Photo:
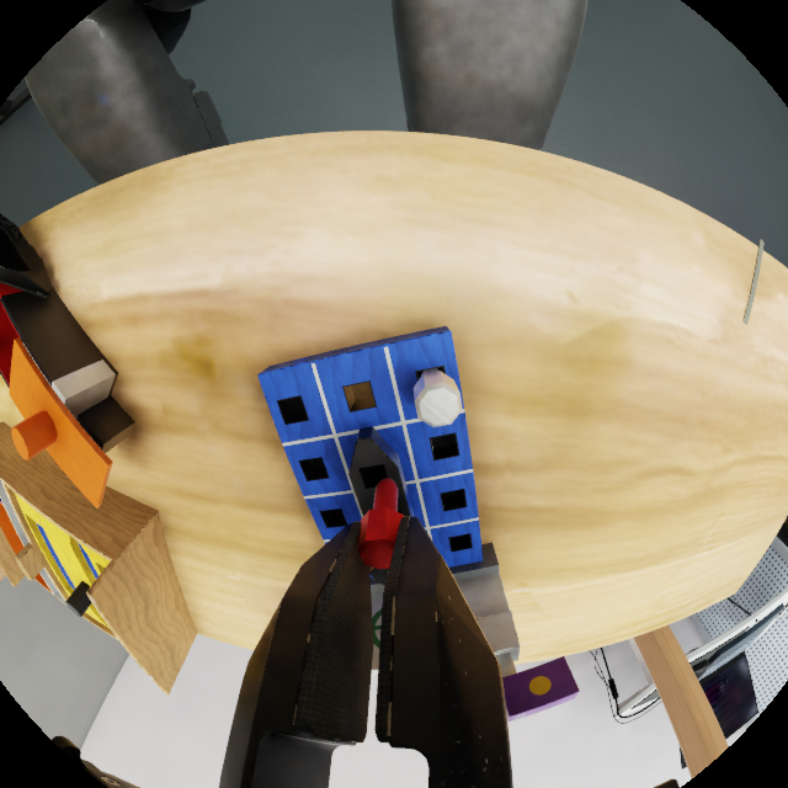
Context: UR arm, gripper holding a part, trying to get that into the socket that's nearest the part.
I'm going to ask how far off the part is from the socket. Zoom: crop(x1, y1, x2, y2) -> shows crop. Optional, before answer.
crop(280, 430, 440, 590)
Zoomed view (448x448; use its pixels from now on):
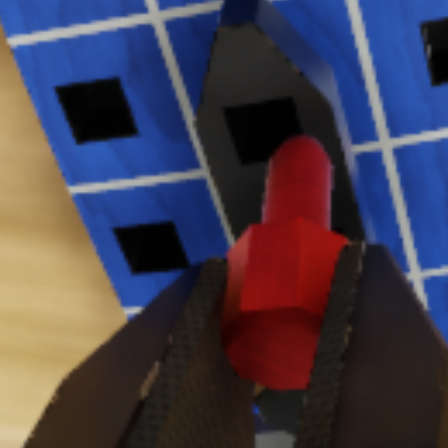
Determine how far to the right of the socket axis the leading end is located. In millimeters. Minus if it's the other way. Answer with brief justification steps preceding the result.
Leading end at [301, 149], socket at [265, 131]
Gap along the axis ≈ 2.9 mm
Pushed straight in, it lands at [303, 133]
Its miss has a component of 37.2 px right
Scale that way ≈ 9.46 px/mm
Offset = 37.2 / 9.46 = 3.9 mm
So: +3.9
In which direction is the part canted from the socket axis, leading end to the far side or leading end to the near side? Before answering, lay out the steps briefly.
Leading end at [301, 149]
20 mm back along its center line: [289, 295]
If it were straight, that would be at [291, 280]
The difference has a component of 16.2 px to the far side
At about 8.18 px/mm, that's 16.2 / 8.18 = 2.0 mm
Its tail end leans asin(2.0 / 20) = 6° that way, so its leading end points to the near side
So: near side
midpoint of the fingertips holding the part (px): [293, 266]
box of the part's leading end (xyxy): [276, 129, 327, 167]
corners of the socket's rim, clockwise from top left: [221, 107], [292, 95], [309, 154], [240, 165]
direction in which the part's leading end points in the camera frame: [0.04, -0.43, 0.90]
